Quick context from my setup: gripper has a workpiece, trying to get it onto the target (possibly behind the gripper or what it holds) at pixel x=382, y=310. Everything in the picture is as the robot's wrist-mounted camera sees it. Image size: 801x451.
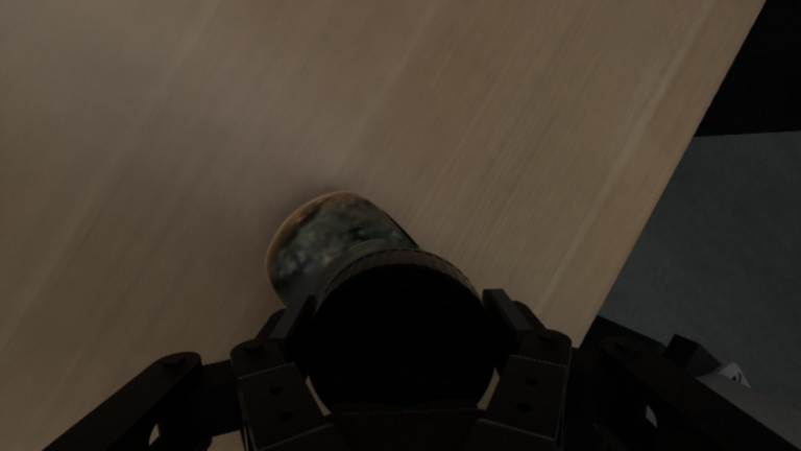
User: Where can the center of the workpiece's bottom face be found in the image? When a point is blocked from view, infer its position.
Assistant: (400, 329)

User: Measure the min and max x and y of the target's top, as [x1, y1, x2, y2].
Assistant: [308, 238, 447, 378]

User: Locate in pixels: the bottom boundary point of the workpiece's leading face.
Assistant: (400, 405)

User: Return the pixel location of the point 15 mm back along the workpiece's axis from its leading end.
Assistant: (401, 349)

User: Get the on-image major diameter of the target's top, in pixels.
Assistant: 149 px

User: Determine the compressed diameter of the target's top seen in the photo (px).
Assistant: 130 px

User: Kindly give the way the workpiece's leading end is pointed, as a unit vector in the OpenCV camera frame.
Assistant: [-0.02, -0.18, 0.98]

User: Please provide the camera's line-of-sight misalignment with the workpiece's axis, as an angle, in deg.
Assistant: 25 degrees

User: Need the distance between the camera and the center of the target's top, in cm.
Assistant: 17.4 cm

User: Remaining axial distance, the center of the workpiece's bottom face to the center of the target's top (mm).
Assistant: 22 mm

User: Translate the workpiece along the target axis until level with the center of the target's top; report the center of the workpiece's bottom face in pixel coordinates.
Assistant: (382, 309)

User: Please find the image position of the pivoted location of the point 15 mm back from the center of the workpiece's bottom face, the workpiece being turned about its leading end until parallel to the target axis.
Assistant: (416, 346)

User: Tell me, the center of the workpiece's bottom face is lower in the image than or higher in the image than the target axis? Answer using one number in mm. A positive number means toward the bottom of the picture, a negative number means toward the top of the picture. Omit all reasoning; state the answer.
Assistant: 0

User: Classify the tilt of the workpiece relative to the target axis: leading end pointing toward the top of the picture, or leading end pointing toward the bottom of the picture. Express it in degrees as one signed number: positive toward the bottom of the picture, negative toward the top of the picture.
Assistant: -1

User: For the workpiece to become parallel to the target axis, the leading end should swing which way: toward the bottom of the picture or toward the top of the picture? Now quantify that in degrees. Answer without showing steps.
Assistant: down, 1 degree

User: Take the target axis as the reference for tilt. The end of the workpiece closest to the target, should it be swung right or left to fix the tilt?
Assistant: It should be swung left.

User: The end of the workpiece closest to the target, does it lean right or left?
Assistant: It leans right.
